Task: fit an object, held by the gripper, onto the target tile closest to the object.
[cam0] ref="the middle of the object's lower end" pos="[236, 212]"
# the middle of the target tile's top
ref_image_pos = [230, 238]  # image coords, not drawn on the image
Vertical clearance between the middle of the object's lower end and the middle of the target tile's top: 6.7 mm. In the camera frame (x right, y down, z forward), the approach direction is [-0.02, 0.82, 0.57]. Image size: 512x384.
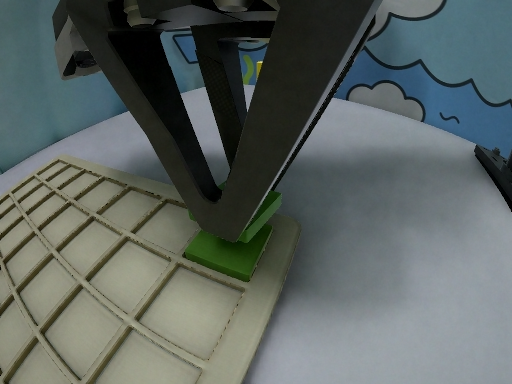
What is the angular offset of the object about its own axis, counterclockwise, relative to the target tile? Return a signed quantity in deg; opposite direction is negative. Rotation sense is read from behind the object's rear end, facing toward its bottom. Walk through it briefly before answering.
Across its bottom, its midline runs from [210, 203] to [266, 222]
Matched to the target tile, that would run from [207, 205] to [268, 219]
So it's rolled about 9° clockwise
Answer: -9

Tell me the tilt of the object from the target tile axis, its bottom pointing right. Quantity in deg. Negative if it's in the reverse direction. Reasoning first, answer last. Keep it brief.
Bottom at [236, 212]
10 mm back along its center line: [234, 188]
If it were straight, that would be at [235, 189]
The difference has a component of 0.8 px left
At about 2.88 px/mm, that's 0.8 / 2.88 = 0.3 mm
Its rear end leans asin(0.3 / 10) = 2° that way, so its bottom points right
Answer: 2

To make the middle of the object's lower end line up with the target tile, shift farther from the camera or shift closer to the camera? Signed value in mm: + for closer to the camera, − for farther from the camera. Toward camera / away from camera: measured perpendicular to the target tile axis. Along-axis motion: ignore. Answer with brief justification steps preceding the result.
Bottom at [236, 212], target tile at [230, 238]
Gap along the axis ≈ 6.7 mm
Pushed straight on, it lands at [237, 225]
Its miss has a component of 12.7 px farther from the camera
Scale that way ≈ 1.86 px/mm
Offset = 12.7 / 1.86 = 6.8 mm
Answer: 6.8

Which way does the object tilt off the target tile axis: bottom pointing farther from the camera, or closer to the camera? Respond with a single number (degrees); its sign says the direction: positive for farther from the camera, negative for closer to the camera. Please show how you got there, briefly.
If it were straight, the object would be seen about 50° from end-on
It's seen about 55° from end-on
Its rear end leans 55 - 50 = 5° farther from the camera, so its bottom points closer to the camera
Answer: -5
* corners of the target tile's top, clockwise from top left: [216, 209], [273, 225], [249, 275], [183, 250]
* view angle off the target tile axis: 43 degrees
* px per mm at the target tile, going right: 2.7
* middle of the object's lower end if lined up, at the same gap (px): [229, 225]
